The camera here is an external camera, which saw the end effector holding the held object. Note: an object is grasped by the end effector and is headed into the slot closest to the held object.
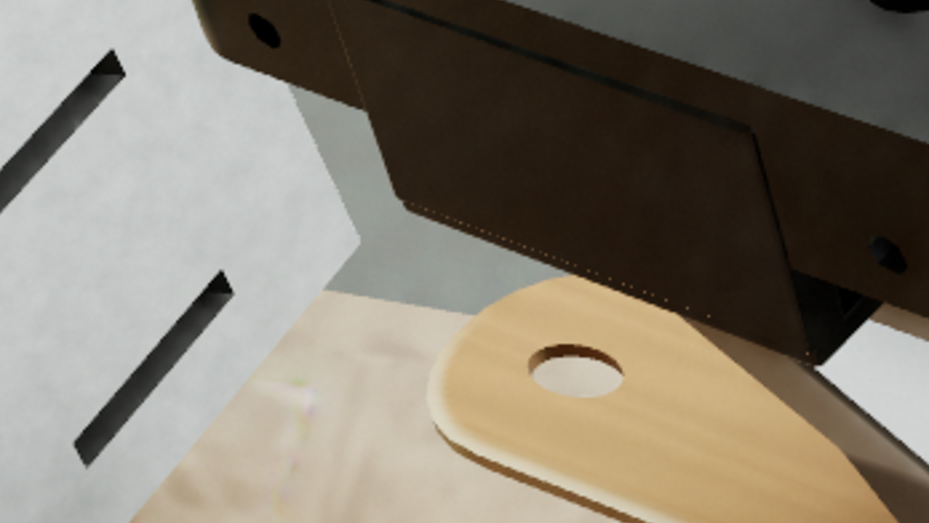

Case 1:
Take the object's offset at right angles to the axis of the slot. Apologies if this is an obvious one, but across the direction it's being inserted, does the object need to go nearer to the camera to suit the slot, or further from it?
further
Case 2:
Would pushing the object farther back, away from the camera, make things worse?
No
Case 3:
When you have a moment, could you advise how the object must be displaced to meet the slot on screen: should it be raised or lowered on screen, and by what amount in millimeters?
Lowered, 5 mm
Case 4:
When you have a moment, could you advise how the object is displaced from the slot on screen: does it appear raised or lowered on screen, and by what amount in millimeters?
Raised, 5 mm
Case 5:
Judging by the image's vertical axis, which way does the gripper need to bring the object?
Down
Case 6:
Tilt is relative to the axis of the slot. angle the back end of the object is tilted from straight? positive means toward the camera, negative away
+3.3°
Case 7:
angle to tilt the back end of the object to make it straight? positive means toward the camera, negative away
-3.3°
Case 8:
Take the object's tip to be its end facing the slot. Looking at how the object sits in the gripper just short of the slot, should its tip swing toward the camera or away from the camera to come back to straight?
Its tip should swing 3.3° toward the camera.
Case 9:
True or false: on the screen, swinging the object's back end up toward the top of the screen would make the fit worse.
False
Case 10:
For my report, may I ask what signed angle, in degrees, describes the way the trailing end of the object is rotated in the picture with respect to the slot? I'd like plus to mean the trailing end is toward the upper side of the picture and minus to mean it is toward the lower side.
-12.2°
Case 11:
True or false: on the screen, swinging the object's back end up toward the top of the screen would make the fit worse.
False
